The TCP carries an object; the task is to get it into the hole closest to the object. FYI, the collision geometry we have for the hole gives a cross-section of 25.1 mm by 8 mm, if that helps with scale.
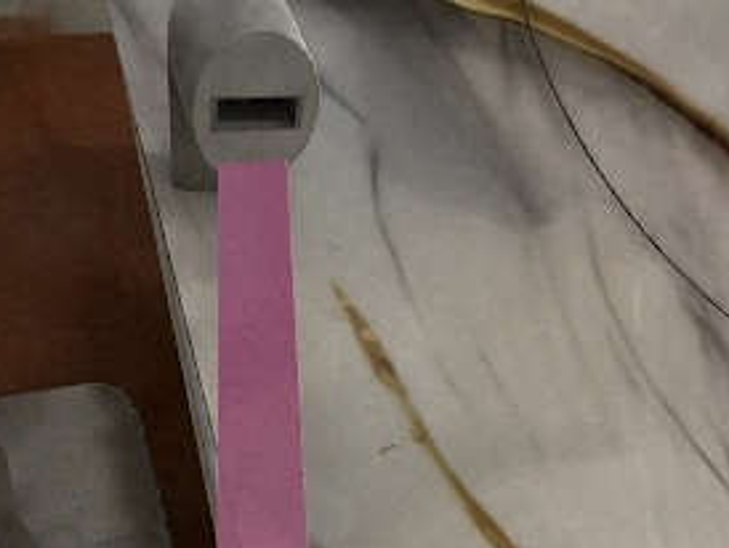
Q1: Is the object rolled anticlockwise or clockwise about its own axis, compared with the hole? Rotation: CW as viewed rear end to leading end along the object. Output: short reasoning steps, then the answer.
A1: Across its leading end, its midline runs from (218, 166) to (287, 162)
Matched to the hole, that would run from (218, 160) to (286, 168)
So it's rolled about 8° anticlockwise
Final answer: Anticlockwise

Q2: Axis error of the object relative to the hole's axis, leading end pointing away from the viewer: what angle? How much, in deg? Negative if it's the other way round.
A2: 6

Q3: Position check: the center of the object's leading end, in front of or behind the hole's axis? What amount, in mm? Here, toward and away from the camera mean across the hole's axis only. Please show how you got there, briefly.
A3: Leading end at (252, 164), hole at (256, 113)
Gap along the axis ≈ 31.7 mm
Pushed straight in, it lands at (225, 92)
Its miss has a component of 35.2 px toward the viewer
Scale that way ≈ 3.66 px/mm
Offset = 35.2 / 3.66 = 9.6 mm
Final answer: 9.6 mm in front

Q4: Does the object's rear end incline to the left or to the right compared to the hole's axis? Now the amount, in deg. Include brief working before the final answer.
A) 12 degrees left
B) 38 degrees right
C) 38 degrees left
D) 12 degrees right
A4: Leading end at (252, 164)
50 mm back along its center line: (256, 299)
If it were straight, that would be at (301, 296)
The difference has a component of 43.0 px to the left
At about 4.08 px/mm, that's 43.0 / 4.08 = 10.5 mm
Its rear end leans asin(10.5 / 50) = 12° that way, so its leading end points to the right
Final answer: A

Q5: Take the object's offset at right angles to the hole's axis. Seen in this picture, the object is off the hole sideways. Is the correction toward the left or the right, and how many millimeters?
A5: Toward the right, 6.2 mm

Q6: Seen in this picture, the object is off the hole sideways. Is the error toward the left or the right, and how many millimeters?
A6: Toward the left, 6.2 mm

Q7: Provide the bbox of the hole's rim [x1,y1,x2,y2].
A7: [216, 97, 297, 130]

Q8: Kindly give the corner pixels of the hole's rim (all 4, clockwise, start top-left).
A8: (217, 99), (297, 97), (294, 127), (216, 130)

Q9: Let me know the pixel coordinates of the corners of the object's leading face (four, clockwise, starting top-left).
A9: (217, 161), (286, 158), (287, 166), (218, 170)

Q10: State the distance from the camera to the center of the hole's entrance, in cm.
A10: 24.7 cm
